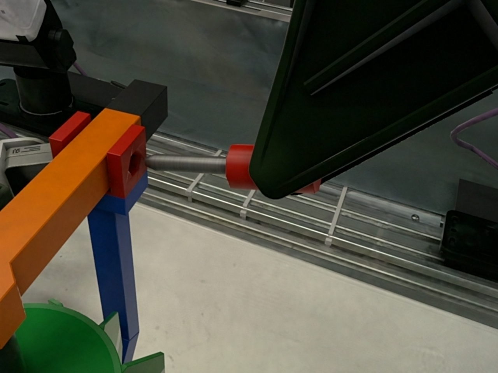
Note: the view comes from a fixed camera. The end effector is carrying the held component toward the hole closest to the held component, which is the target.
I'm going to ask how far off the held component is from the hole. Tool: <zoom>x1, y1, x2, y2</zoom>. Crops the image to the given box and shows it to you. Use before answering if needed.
<zoom>110, 100, 240, 230</zoom>
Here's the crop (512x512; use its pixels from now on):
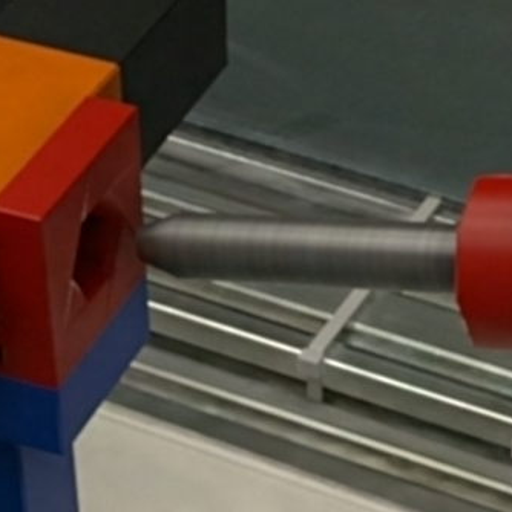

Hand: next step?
Swing the held component's tail end 10 deg toward the bottom of the picture and 9 deg further from the camera, pivoting on its leading end. Move the held component 1 mm toward the bottom of the picture and 5 mm nearer to the camera. Then guide it straight in.

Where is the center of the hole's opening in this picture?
(97, 247)

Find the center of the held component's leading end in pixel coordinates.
(142, 243)

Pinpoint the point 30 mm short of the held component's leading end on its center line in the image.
(462, 259)

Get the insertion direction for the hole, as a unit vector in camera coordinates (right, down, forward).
[-0.95, -0.24, 0.18]

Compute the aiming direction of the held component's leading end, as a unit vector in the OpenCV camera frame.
[-0.95, -0.06, 0.32]

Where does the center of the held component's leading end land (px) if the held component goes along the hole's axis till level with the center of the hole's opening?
(122, 238)

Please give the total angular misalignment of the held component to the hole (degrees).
13 deg
